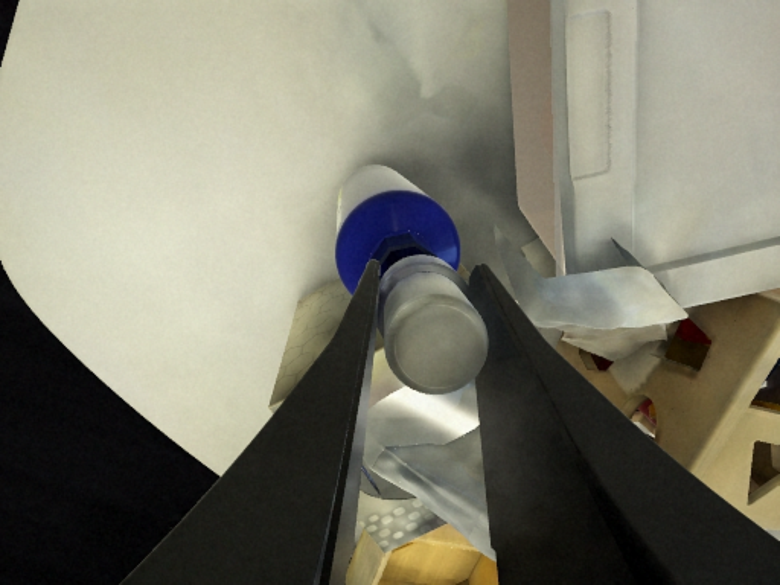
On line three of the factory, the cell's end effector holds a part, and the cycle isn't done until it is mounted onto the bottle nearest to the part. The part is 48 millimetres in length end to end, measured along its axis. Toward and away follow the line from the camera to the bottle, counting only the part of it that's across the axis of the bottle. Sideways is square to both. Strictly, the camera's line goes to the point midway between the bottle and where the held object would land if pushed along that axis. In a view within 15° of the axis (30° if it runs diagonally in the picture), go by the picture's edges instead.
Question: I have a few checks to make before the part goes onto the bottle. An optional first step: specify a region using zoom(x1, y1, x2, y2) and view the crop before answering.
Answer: zoom(260, 170, 560, 470)
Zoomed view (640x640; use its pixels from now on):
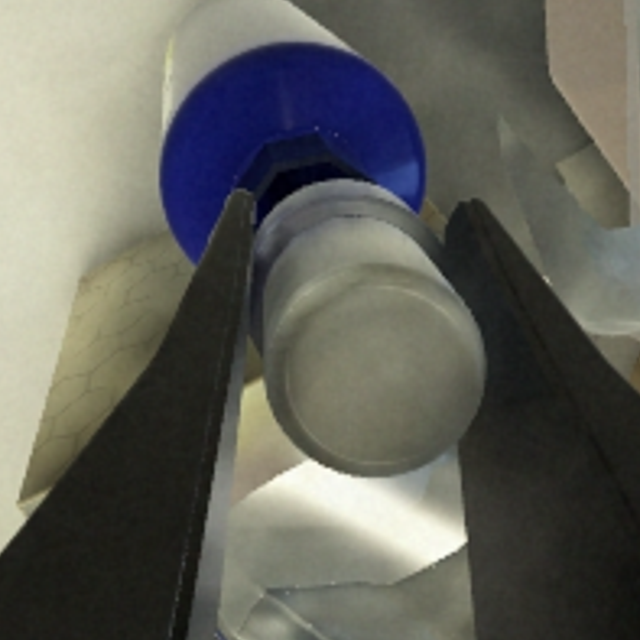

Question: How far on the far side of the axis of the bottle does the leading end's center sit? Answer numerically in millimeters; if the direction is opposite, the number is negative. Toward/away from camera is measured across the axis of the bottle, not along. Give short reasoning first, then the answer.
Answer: Leading end at (341, 274), bottle at (313, 224)
Gap along the axis ≈ 10.5 mm
Pushed straight on, it lands at (329, 250)
Its miss has a component of 30.4 px away from the camera
Scale that way ≈ 5.75 px/mm
Offset = 30.4 / 5.75 = 5.3 mm
So: 5.3

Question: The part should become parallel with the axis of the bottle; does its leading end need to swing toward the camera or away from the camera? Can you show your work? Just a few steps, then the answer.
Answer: If it were straight, the part would be seen about 24° from end-on
It's seen about 14° from end-on
Its tail end leans 24 - 14 = 10° toward the camera, so its leading end points away from the camera
So: toward

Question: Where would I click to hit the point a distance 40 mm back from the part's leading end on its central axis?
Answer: (372, 355)

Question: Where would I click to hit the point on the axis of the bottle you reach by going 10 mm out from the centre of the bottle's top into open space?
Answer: (323, 245)

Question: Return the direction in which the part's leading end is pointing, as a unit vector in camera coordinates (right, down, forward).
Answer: [-0.01, -0.20, 0.98]

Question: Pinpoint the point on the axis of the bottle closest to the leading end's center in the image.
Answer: (324, 246)
